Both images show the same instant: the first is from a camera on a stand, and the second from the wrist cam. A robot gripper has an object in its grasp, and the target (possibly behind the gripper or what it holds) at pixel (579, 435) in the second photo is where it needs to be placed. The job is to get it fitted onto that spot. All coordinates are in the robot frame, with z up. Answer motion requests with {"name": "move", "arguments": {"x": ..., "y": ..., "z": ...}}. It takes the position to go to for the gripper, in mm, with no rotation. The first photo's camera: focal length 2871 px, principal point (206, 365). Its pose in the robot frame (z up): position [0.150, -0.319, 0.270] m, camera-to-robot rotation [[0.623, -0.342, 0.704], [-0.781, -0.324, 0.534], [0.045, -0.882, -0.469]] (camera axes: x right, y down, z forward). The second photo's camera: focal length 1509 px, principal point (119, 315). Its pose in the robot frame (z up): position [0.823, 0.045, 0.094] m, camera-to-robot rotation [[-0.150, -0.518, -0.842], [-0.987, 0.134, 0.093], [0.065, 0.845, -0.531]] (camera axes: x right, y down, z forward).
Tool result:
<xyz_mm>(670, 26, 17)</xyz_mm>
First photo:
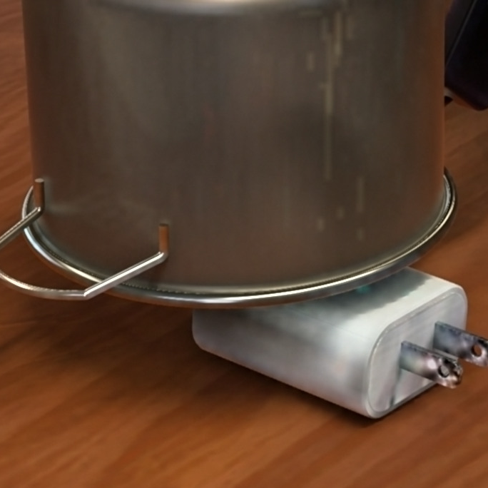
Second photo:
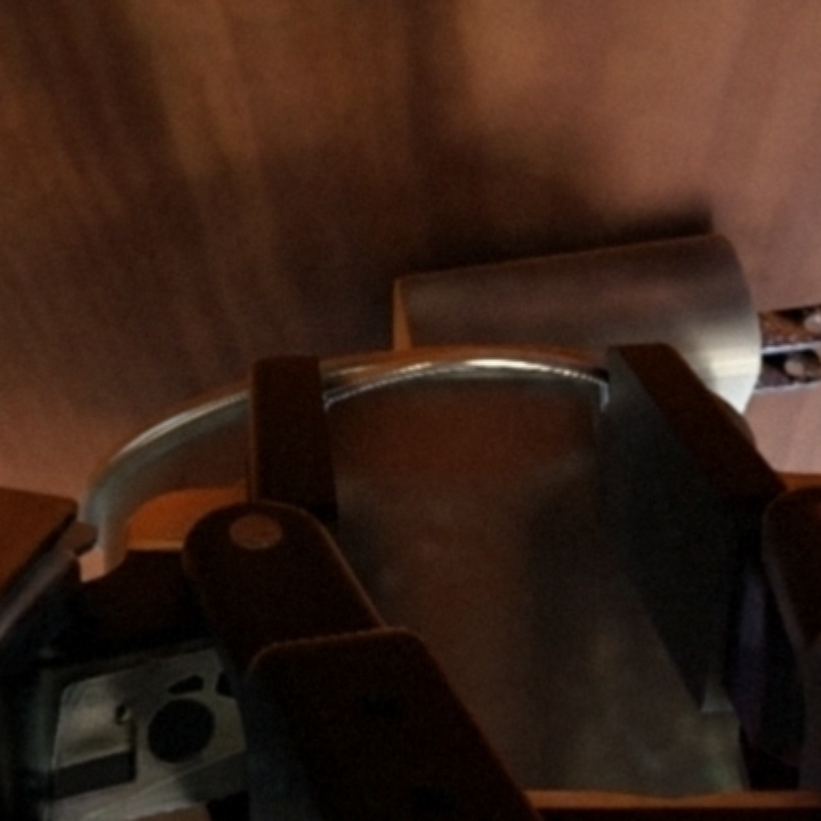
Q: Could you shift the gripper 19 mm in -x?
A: {"name": "move", "arguments": {"x": 651, "y": 26, "z": 17}}
